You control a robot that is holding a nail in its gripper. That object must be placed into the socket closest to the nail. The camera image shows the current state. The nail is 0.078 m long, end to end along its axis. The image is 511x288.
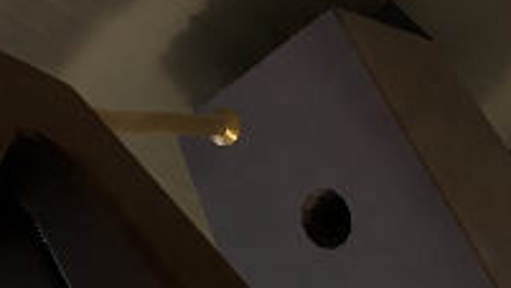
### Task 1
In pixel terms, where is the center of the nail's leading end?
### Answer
[227, 126]
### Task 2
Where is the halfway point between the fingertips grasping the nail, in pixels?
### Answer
[3, 96]
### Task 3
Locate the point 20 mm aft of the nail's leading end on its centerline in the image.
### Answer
[134, 122]
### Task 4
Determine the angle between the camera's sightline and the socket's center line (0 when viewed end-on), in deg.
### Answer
32°
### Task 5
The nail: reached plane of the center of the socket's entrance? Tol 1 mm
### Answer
no
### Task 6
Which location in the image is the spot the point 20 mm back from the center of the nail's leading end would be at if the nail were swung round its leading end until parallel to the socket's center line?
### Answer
[116, 109]
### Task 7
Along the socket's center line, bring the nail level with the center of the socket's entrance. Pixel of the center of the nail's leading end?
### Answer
[272, 133]
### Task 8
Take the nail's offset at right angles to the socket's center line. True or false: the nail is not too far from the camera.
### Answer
False
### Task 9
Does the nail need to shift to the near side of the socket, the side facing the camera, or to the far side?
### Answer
near
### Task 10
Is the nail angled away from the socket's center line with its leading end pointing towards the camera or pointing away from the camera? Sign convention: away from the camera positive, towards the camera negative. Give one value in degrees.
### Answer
8
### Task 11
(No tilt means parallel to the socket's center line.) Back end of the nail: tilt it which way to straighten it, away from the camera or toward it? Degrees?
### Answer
Away from the camera, 8°
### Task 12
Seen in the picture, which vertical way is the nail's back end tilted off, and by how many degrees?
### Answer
Down, 4°
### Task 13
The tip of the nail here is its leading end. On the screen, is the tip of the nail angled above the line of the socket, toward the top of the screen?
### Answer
Yes
